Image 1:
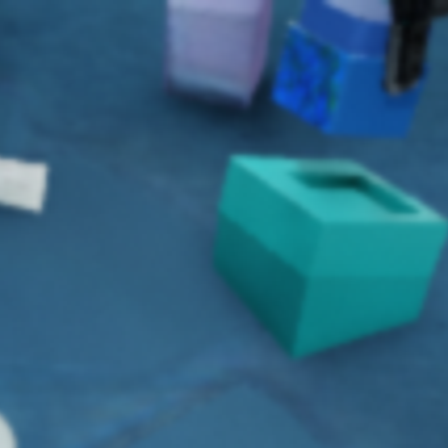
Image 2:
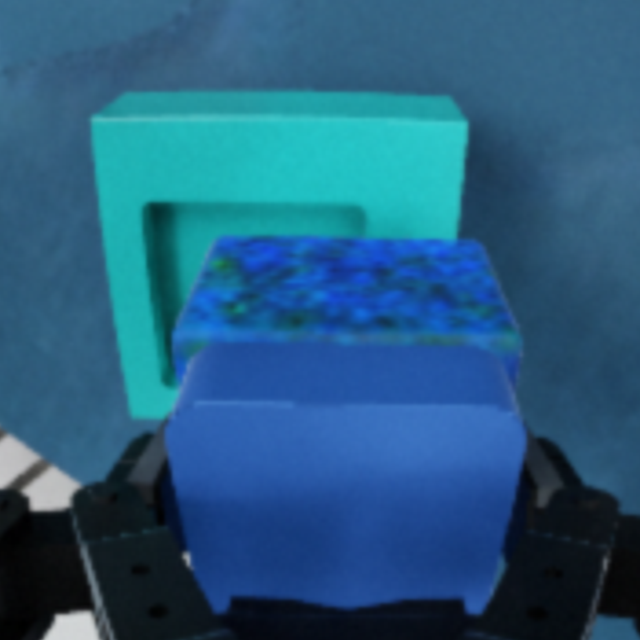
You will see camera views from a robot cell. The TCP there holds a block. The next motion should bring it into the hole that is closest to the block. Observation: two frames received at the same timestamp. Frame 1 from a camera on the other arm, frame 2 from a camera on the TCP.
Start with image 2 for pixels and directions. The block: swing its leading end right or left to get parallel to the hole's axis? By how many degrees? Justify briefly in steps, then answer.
Leading end at (345, 355)
50 mm back along its center line: (345, 495)
If it were straight, that would be at (348, 497)
The difference has a component of 3.8 px left
At about 5.16 px/mm, that's 3.8 / 5.16 = 0.7 mm
Its back end leans asin(0.7 / 50) = 1° that way, so its leading end points right
Final answer: left, 1°

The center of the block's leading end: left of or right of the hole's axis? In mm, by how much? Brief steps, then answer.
Leading end at (345, 355), hole at (254, 303)
Gap along the axis ≈ 35.9 mm
Pushed straight in, it lands at (344, 288)
Its miss has a component of 88.3 px right
Scale that way ≈ 3.33 px/mm
Offset = 88.3 / 3.33 = 26.5 mm
Final answer: right, 26.5 mm

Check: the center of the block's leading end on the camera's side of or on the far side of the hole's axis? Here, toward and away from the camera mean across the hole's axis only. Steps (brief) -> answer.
Image 2: leading end at (345, 355), hole at (254, 303)
Image 1: leading end at (338, 117), hole at (353, 192)
Let g be the gap along the axis, d the offset away from image 2's camera, and s the offset to the right in image 2
s ≈ 26.5 mm
In image 2 it looks 7.7 mm out along the axis: 0.5 g + 0.86 d - 0.11 s = 7.7
In image 1 it looks 38.8 mm out along the axis: 0.97 g + 0.16 d + 0.21 s = 38.8
Solving: g = 35.6 mm, d = -8.4 mm
Final answer: camera's side
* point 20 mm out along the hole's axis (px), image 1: (363, 160)
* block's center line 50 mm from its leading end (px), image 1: (364, 29)
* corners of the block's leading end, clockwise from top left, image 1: (269, 97), (346, 102), (408, 138), (329, 135)
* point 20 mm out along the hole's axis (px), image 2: (246, 339)
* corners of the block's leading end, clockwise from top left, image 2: (209, 235), (486, 240), (458, 453), (229, 450)
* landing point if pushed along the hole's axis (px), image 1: (321, 176)

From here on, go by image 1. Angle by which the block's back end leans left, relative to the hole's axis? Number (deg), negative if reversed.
0
